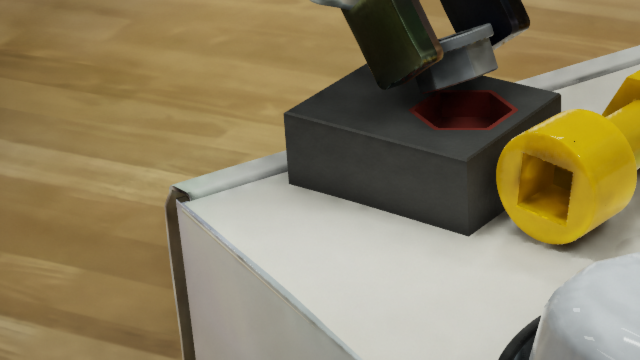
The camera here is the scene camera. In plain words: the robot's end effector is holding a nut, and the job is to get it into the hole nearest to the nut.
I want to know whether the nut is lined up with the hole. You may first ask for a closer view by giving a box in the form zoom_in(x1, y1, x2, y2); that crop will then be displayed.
zoom_in(340, 0, 520, 180)
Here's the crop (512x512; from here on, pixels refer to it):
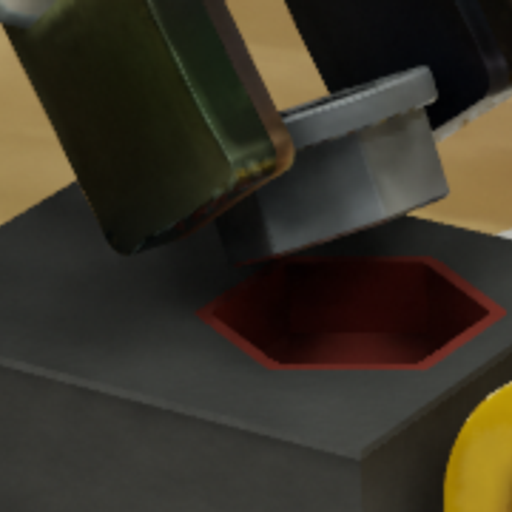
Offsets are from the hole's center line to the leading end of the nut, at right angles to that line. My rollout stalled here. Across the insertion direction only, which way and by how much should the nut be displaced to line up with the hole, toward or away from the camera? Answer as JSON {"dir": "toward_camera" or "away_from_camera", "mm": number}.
{"dir": "toward_camera", "mm": 3.6}
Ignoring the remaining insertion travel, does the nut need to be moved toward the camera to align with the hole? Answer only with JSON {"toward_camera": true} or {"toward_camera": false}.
{"toward_camera": true}
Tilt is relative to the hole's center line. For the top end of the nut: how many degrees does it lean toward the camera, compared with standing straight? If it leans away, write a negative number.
-21°
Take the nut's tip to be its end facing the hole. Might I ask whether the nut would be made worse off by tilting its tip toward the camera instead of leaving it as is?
Yes
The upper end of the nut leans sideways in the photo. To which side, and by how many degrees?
Left, 17°
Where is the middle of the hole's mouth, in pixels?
(350, 312)
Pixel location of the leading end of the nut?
(340, 232)
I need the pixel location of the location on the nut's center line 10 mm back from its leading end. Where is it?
(305, 127)
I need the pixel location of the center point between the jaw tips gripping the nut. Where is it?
(334, 170)
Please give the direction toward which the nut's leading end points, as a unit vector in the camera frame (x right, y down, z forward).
[0.32, 0.94, 0.07]
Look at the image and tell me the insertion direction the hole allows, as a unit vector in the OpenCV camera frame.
[0.06, 0.89, 0.45]
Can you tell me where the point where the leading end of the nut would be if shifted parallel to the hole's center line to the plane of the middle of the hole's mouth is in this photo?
(342, 296)
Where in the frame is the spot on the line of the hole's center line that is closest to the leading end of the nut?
(348, 248)
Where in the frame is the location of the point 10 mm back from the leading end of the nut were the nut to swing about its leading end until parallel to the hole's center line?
(337, 130)
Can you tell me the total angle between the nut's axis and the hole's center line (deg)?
27°
